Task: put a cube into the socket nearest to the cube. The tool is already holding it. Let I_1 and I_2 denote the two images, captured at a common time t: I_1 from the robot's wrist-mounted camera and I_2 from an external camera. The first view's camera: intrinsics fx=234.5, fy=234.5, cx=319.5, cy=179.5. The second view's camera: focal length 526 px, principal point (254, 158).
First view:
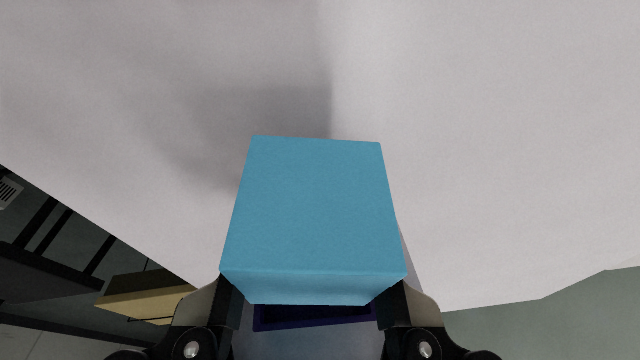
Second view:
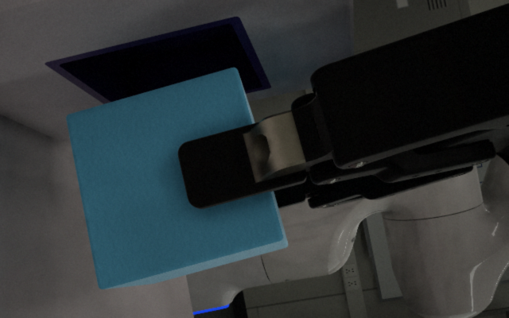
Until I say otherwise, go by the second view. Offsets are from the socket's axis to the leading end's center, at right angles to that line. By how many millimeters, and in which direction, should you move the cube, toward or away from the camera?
3.7 mm toward the camera
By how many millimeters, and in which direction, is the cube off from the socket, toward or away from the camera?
3.7 mm away from the camera
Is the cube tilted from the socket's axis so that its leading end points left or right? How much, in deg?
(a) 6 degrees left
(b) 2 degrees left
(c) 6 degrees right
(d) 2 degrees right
a
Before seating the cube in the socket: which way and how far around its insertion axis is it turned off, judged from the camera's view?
clockwise 5°
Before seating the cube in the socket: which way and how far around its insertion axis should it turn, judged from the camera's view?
counterclockwise 5°
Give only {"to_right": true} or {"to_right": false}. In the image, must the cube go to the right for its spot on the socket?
{"to_right": true}
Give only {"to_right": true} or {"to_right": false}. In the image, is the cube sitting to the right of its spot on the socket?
{"to_right": false}
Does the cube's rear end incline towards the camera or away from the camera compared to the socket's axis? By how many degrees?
0 degrees
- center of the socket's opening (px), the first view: (313, 262)
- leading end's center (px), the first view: (309, 247)
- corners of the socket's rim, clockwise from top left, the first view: (265, 221), (351, 219), (371, 313), (259, 324)
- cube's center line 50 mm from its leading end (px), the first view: (314, 204)
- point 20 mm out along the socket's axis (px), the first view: (316, 248)
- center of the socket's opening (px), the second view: (172, 77)
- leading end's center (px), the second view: (171, 114)
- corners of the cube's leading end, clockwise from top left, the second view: (63, 114), (236, 64), (252, 115), (123, 151)
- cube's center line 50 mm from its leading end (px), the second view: (200, 239)
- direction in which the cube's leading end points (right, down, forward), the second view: [-0.26, -0.94, 0.22]
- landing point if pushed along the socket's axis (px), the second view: (167, 81)
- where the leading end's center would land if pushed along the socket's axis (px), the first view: (308, 257)
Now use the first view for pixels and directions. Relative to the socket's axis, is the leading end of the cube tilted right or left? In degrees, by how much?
right, 1 degree
